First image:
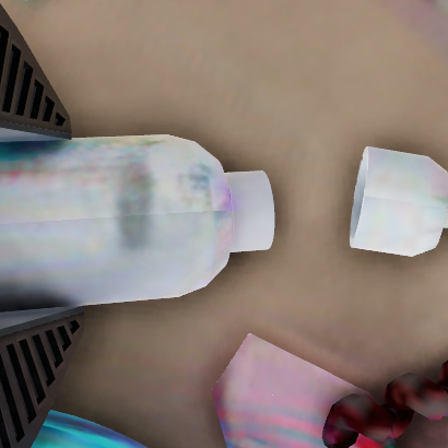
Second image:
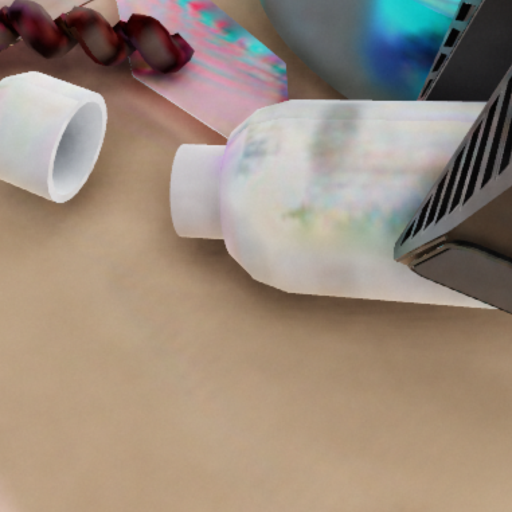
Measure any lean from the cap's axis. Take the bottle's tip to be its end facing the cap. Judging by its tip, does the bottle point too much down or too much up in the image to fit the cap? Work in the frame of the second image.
down
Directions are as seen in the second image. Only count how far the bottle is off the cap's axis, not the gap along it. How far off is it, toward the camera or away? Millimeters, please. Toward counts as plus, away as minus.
-8 mm
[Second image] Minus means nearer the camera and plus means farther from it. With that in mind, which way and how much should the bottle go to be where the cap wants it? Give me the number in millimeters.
-8 mm
